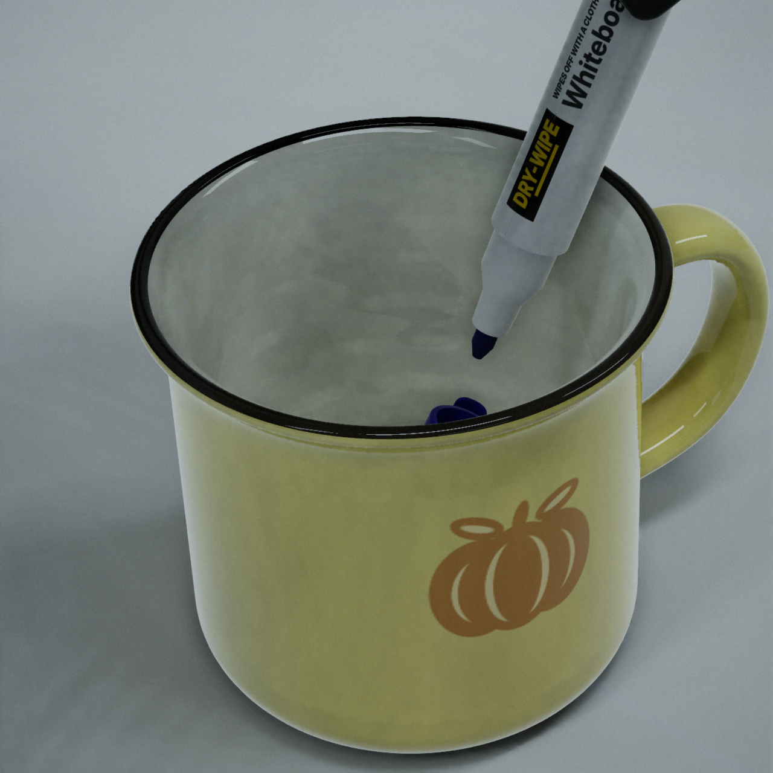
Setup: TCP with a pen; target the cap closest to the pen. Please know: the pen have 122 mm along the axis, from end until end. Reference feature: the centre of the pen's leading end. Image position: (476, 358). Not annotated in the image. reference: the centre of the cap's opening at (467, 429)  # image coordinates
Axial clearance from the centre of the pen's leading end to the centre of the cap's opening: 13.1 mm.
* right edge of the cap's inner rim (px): (497, 446)
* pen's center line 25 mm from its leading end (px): (523, 248)
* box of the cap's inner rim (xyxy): [436, 407, 498, 450]
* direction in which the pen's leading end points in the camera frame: [-0.32, 0.80, 0.50]
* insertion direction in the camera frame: [-0.42, 0.79, 0.44]
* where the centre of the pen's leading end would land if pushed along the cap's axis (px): (446, 412)
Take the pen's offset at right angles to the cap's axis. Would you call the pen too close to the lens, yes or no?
No
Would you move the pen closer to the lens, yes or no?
Yes
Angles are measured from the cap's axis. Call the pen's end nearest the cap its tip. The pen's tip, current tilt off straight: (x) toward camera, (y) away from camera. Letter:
y
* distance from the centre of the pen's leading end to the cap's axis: 5.4 mm
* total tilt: 6.7 degrees
